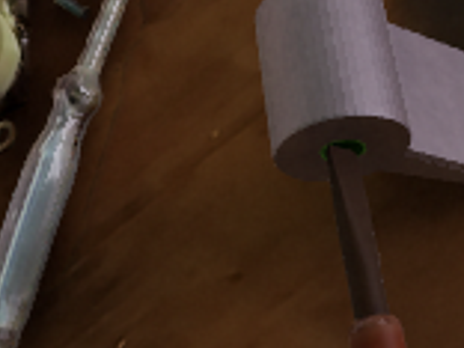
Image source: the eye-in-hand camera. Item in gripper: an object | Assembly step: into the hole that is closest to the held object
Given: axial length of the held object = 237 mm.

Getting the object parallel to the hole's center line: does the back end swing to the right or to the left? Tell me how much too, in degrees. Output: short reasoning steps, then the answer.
Leading end at (340, 149)
20 mm back along its center line: (360, 257)
If it were straight, that would be at (360, 257)
The difference has a component of 0.4 px to the right
At about 6.17 px/mm, that's 0.4 / 6.17 = 0.1 mm
Its back end leans asin(0.1 / 20) = 0° that way
Answer: 0°

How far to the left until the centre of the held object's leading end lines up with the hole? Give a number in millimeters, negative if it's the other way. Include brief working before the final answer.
Leading end at (340, 149), hole at (343, 150)
Gap along the axis ≈ 1.2 mm
Pushed straight in, it lands at (339, 143)
Its miss has a component of 2.2 px to the left
Scale that way ≈ 5.78 px/mm
Offset = 2.2 / 5.78 = 0.4 mm
Answer: -0.4

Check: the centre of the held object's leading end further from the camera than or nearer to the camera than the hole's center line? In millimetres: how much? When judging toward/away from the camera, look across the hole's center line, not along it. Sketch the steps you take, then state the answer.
Leading end at (340, 149), hole at (343, 150)
Gap along the axis ≈ 1.2 mm
Pushed straight in, it lands at (339, 143)
Its miss has a component of 7.7 px nearer to the camera
Scale that way ≈ 2.64 px/mm
Offset = 7.7 / 2.64 = 2.9 mm
Answer: 2.9 mm nearer

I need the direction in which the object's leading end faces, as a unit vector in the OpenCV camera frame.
[-0.19, -0.87, 0.45]

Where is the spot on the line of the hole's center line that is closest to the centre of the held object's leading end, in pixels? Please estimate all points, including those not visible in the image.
(344, 156)
